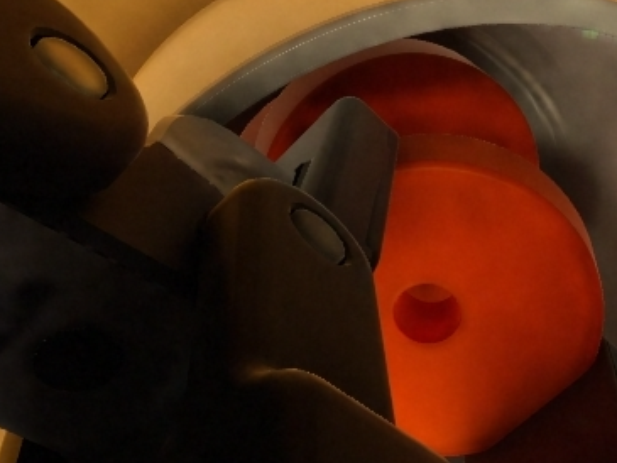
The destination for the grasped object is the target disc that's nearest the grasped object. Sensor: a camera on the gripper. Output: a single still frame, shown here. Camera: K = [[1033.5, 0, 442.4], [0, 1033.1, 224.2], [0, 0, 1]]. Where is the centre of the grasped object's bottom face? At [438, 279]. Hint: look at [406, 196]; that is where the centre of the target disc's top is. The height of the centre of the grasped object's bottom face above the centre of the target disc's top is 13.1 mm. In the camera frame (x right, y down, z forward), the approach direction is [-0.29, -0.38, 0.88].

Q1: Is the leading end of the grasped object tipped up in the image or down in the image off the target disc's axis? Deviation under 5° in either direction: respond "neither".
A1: neither
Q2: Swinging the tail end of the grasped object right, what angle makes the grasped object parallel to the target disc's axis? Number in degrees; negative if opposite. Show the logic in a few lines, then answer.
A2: Leading end at [438, 279]
10 mm back along its center line: [436, 321]
If it were straight, that would be at [464, 318]
The difference has a component of 27.1 px left
At about 8.85 px/mm, that's 27.1 / 8.85 = 3.1 mm
Its tail end leans asin(3.1 / 10) = 18° that way, so its leading end points right
So: 18
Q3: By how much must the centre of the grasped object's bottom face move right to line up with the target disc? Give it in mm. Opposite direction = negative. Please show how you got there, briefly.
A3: Leading end at [438, 279], target disc at [406, 196]
Gap along the axis ≈ 13.1 mm
Pushed straight on, it lands at [409, 236]
Its miss has a component of 2.8 px right
Scale that way ≈ 7.61 px/mm
Offset = 2.8 / 7.61 = 0.4 mm
So: -0.4
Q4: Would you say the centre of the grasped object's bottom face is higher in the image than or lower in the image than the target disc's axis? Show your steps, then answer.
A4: Leading end at [438, 279], target disc at [406, 196]
Gap along the axis ≈ 13.1 mm
Pushed straight on, it lands at [409, 236]
Its miss has a component of 40.2 px down in the image
Scale that way ≈ 7.21 px/mm
Offset = 40.2 / 7.21 = 5.6 mm
So: Lower
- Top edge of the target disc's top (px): [403, 52]
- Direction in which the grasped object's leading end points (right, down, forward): [0.02, -0.40, 0.91]
